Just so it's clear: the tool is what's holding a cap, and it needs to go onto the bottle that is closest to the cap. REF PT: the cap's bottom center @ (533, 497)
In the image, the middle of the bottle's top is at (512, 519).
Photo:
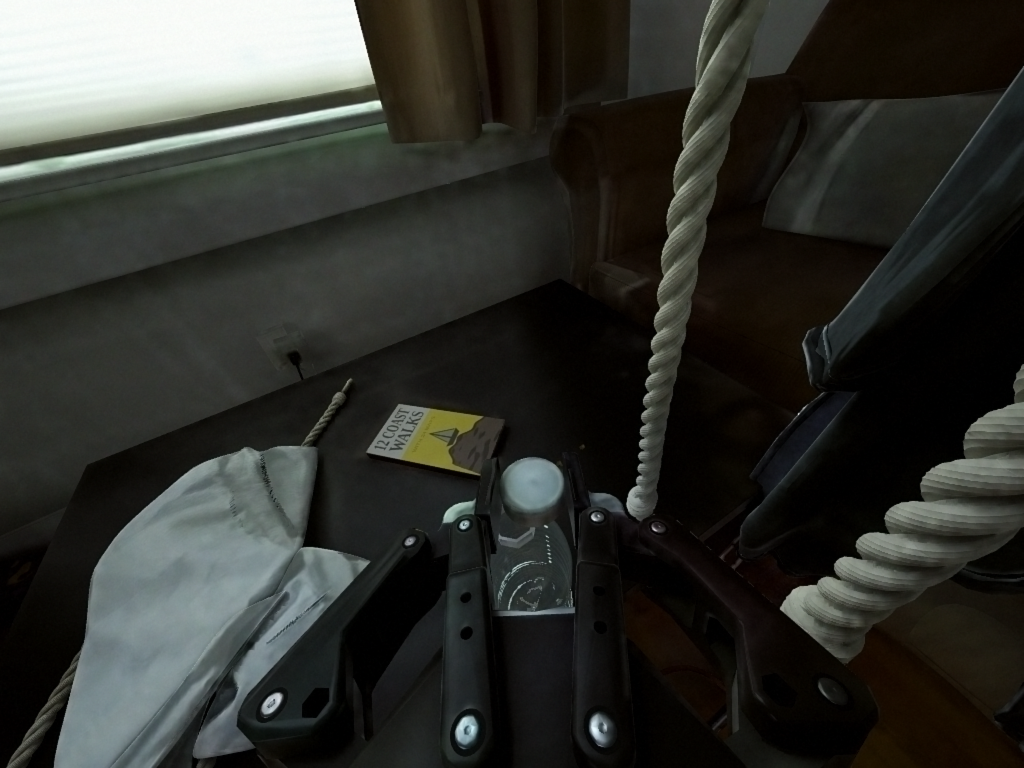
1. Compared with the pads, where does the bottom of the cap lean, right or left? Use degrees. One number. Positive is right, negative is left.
1

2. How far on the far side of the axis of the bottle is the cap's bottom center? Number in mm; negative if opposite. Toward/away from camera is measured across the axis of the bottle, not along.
-5.4

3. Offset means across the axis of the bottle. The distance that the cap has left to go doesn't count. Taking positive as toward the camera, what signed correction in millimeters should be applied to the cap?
-5.4 mm

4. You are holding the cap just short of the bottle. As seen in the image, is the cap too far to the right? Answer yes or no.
Yes

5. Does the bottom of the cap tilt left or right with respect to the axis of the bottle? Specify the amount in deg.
0°
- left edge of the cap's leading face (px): (502, 504)
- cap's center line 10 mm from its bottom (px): (531, 484)
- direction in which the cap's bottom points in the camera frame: [0.13, 0.77, 0.63]
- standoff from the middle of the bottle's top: 28.2 mm
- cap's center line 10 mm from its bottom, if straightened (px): (531, 486)
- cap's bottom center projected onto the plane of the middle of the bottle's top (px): (537, 523)
